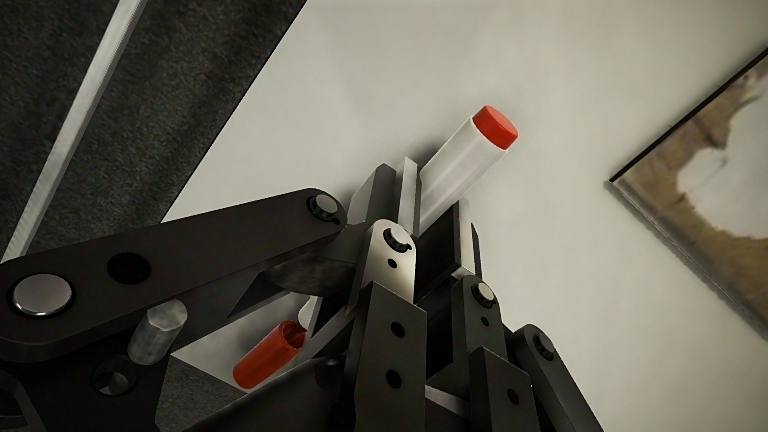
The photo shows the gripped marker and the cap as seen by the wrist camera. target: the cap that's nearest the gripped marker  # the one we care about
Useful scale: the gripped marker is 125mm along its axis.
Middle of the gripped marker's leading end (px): (296, 333)
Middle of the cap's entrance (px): (294, 335)
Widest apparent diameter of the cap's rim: 27 px
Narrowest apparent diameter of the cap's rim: 18 px
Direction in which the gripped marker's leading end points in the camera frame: [-0.58, 0.63, 0.52]
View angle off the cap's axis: 51 degrees
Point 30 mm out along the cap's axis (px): (340, 298)
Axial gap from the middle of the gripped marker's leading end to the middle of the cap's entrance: 2.8 mm
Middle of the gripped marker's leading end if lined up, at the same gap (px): (298, 332)

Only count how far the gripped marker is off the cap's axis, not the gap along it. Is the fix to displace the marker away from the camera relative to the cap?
Yes

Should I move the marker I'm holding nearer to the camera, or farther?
I should move it farther.

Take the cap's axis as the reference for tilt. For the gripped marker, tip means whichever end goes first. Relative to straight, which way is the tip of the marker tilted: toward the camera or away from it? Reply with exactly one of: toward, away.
away

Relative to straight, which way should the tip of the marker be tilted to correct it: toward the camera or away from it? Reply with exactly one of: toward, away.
toward
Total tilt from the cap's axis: 13 degrees
